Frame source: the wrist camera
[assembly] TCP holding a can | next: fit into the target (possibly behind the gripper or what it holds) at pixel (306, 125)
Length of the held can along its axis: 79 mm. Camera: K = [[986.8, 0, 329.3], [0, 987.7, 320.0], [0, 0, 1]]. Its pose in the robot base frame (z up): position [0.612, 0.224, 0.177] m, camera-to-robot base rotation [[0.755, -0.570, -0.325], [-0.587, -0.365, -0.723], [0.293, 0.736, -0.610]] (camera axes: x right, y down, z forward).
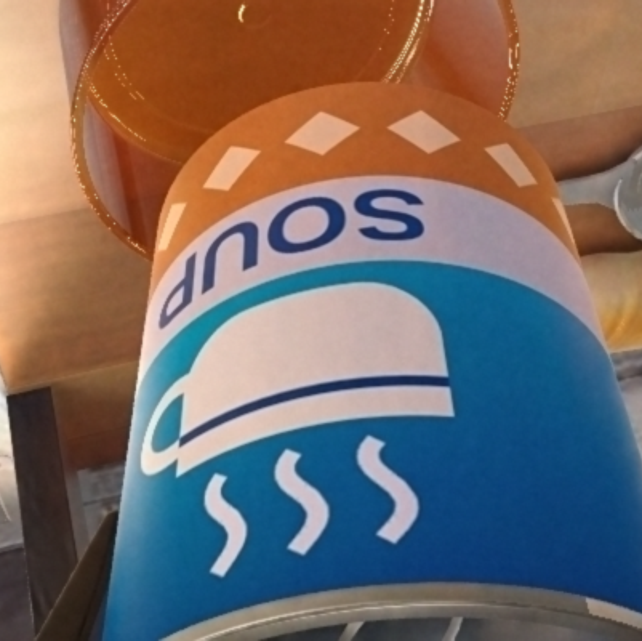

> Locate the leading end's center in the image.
(361, 256)

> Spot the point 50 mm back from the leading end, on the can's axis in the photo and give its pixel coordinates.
(382, 523)

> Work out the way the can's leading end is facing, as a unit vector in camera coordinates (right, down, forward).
[-0.03, -0.72, 0.70]

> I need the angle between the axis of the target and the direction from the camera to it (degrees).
42 deg

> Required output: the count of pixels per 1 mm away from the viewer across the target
4.1

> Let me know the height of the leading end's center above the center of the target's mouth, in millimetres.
34.9 mm

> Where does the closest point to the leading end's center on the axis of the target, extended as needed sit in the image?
(366, 257)

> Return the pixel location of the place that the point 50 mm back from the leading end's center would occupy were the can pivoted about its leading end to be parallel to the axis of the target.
(480, 523)

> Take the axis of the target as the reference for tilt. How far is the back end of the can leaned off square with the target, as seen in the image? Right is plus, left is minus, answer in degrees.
-13°

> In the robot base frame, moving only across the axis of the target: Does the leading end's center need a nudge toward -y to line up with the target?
yes

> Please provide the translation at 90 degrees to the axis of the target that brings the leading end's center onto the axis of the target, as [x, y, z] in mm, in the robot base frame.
[0.3, -1.2, 0.0]

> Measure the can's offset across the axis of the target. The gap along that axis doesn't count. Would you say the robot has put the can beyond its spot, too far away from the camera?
No

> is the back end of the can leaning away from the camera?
no

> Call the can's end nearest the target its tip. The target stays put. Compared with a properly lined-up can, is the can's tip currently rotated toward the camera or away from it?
The tip is rotated 9° away from the camera.

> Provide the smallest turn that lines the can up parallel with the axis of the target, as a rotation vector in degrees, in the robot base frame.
[13, 9, 0]
